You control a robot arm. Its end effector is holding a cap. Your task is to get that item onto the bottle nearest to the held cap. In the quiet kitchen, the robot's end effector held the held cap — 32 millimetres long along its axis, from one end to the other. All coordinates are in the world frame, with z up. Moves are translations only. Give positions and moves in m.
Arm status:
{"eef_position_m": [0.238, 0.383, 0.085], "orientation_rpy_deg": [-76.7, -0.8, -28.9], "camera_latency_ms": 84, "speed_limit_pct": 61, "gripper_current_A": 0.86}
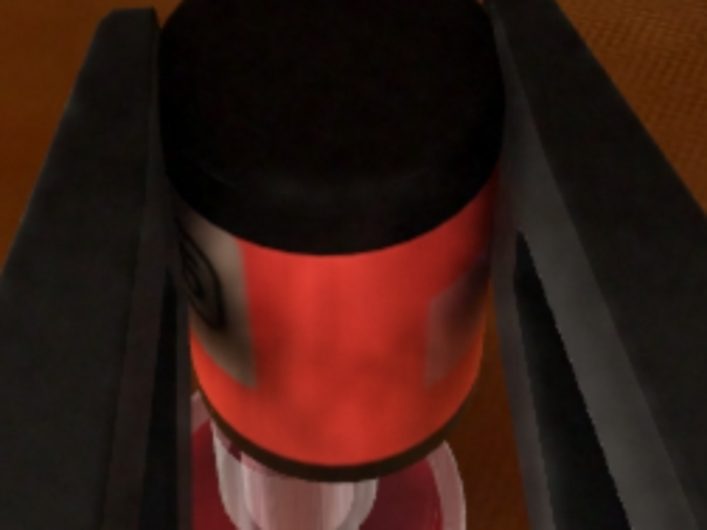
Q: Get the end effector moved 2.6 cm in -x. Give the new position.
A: [0.212, 0.383, 0.085]
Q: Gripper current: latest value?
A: 0.86 A
